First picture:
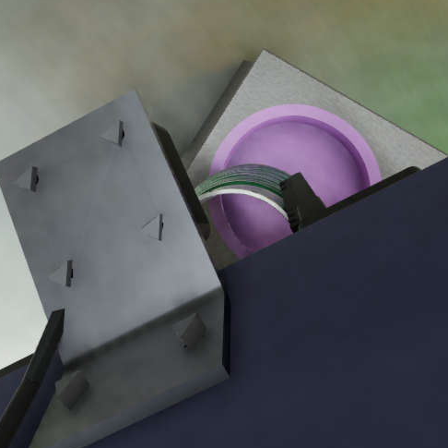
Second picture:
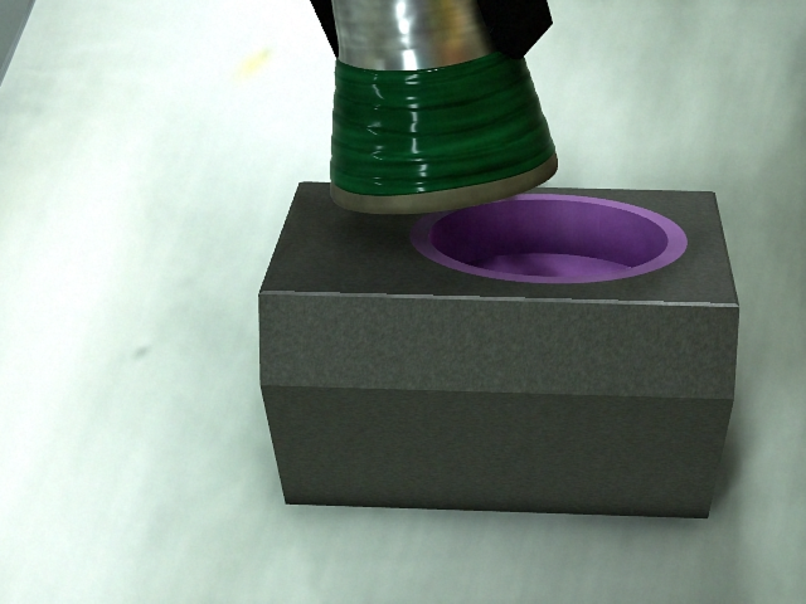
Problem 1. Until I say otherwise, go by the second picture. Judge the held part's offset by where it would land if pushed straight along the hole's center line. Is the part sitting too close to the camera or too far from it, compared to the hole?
Too far
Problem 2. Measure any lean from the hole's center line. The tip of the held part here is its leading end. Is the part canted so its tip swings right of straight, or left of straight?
Right
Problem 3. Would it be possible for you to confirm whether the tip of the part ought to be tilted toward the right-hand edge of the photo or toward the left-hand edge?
It ought to be tilted toward the left-hand edge.
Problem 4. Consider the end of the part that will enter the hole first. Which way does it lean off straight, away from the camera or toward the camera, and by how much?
Toward the camera, 2°
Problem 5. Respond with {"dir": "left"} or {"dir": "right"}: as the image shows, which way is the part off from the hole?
{"dir": "left"}
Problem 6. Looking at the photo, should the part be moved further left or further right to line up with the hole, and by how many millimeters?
Further right, 26.2 mm
